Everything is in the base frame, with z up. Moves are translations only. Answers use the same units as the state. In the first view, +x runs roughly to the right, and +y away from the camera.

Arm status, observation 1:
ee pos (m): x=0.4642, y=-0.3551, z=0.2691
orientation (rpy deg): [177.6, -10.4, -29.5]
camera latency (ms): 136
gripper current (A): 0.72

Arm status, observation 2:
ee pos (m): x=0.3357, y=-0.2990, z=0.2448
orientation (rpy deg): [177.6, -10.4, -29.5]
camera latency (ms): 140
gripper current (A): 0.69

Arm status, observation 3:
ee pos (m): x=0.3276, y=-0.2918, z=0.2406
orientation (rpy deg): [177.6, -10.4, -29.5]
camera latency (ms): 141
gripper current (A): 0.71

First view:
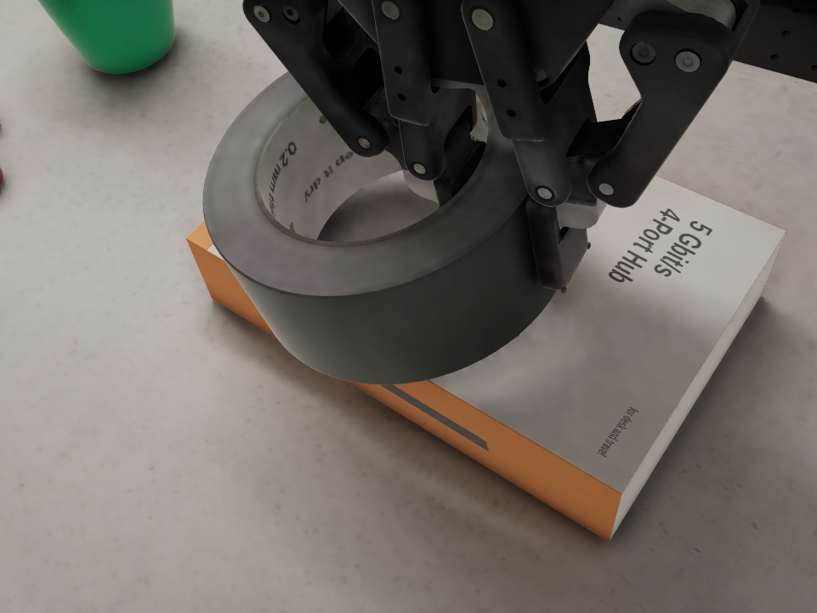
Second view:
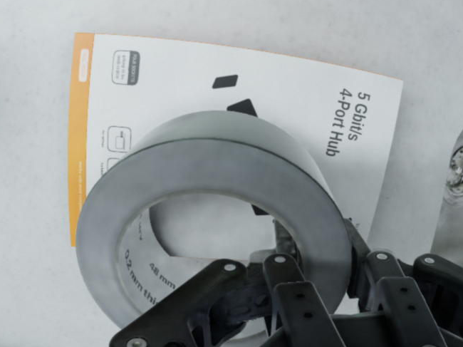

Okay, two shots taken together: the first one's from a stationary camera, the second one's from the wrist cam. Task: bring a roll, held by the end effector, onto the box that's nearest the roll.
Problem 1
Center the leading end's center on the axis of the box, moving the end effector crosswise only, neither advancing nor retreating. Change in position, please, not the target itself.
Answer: x=0.0238, y=0.0165, z=0.0000
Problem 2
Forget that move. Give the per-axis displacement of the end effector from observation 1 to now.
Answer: x=-0.1366, y=0.0633, z=-0.0285
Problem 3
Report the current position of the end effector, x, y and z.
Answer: x=0.3276, y=-0.2918, z=0.2406
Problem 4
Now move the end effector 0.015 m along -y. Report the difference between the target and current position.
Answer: x=0.0000, y=-0.0150, z=0.0000
